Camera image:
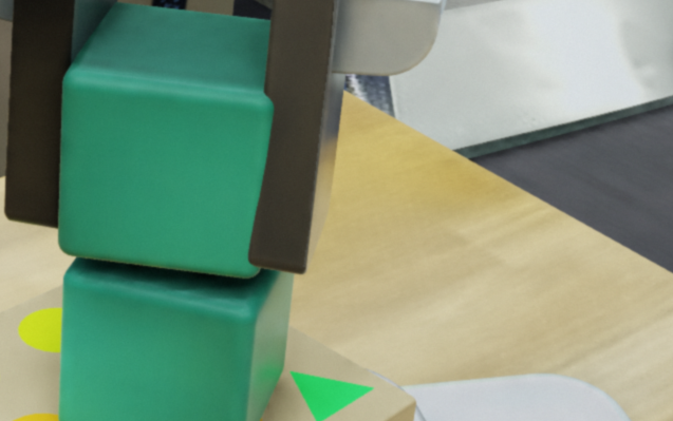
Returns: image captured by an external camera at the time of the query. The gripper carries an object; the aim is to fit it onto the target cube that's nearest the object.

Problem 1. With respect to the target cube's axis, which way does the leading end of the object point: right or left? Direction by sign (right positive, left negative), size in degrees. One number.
0

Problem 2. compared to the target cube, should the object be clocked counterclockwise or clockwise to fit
clockwise

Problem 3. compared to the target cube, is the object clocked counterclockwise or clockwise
counterclockwise

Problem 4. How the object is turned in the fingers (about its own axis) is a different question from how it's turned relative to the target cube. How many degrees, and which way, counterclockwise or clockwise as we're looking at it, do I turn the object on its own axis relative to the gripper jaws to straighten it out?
5 degrees clockwise

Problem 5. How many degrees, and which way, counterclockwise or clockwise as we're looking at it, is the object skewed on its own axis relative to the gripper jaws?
5 degrees counterclockwise

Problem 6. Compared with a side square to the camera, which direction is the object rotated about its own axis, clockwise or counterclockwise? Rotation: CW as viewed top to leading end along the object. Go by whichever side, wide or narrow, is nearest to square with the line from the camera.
clockwise

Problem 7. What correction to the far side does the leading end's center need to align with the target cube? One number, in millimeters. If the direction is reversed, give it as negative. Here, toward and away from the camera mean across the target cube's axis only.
-0.2

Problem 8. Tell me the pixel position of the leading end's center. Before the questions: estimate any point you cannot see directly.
(172, 223)

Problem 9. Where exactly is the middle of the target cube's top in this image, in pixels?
(185, 243)

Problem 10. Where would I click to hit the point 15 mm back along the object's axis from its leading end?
(179, 120)

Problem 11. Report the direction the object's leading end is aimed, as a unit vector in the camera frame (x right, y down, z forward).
[-0.09, 0.90, 0.43]

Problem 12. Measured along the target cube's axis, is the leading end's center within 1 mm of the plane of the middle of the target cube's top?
no

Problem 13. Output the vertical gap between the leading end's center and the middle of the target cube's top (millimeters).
2.9

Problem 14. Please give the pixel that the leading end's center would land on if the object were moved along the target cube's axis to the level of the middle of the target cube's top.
(171, 241)

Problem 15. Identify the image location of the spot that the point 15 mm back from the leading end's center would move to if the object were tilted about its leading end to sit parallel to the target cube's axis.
(179, 121)
